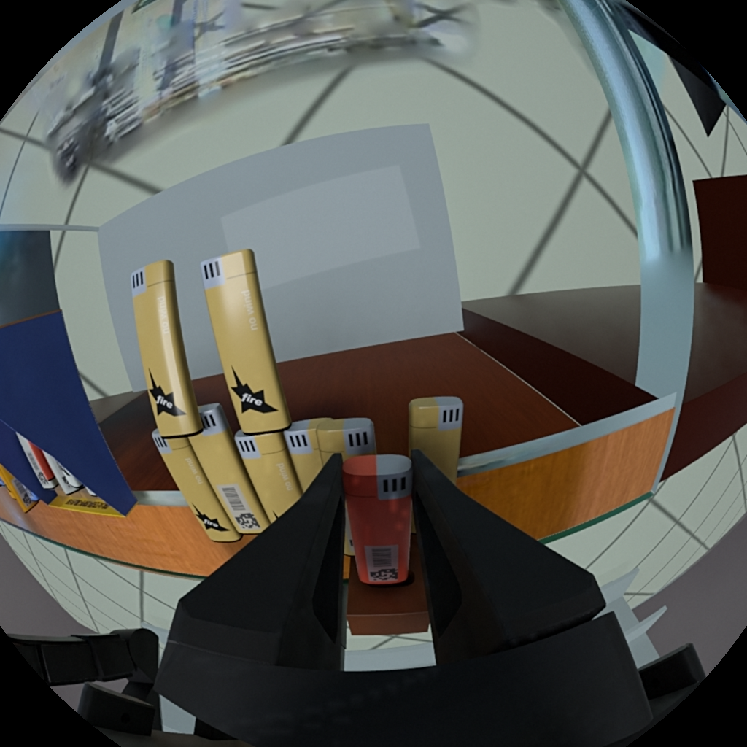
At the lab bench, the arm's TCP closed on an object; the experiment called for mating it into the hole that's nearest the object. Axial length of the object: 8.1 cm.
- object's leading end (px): (383, 576)
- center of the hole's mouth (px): (390, 578)
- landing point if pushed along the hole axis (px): (383, 578)
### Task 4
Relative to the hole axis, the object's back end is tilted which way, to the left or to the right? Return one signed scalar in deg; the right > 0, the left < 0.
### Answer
0
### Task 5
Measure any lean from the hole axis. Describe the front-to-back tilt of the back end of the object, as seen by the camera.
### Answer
Leaning toward the camera
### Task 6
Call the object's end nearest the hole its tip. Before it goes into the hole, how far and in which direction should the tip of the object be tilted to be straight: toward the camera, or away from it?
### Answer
6° toward the camera
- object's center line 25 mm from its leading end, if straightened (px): (381, 547)
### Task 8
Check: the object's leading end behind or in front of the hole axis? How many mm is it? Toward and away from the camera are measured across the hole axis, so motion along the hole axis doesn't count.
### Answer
0.3 mm in front
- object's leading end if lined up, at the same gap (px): (390, 575)
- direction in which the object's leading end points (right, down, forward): [0.05, 0.91, 0.42]
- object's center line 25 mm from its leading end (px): (381, 551)
